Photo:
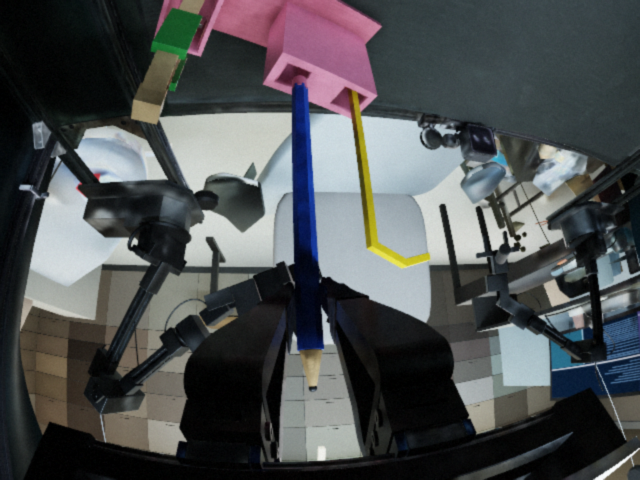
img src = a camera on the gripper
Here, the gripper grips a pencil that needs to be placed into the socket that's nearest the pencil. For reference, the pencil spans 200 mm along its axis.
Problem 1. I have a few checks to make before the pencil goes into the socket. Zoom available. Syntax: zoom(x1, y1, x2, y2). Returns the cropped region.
zoom(250, 20, 350, 120)
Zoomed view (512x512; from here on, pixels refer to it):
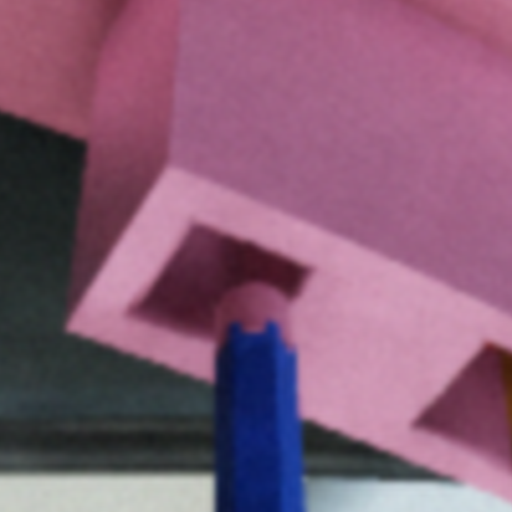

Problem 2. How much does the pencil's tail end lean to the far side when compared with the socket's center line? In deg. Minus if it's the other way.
-5

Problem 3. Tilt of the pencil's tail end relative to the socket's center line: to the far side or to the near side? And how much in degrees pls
near side, 5 deg

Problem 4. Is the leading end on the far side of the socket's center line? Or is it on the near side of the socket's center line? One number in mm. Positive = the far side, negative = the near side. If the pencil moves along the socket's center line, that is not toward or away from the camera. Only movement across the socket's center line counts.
-0.4

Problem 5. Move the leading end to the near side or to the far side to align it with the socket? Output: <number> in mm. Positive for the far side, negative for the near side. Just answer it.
+0.4

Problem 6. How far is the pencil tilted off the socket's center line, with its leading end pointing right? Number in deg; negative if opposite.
-1

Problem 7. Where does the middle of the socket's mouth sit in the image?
(219, 291)

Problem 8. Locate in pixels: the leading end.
(253, 309)

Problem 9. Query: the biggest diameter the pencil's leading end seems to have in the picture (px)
74 px

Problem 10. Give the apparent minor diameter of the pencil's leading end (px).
58 px

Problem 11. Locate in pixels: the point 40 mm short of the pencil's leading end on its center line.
(259, 484)

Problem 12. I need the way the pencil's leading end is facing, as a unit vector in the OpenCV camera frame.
[-0.06, -0.89, 0.45]

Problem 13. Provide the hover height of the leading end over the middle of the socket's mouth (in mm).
4.6 mm

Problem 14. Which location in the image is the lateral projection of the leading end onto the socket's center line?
(218, 310)

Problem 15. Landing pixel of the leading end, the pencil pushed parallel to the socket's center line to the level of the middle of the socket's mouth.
(253, 289)

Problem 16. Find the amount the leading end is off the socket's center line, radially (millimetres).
5.0 mm
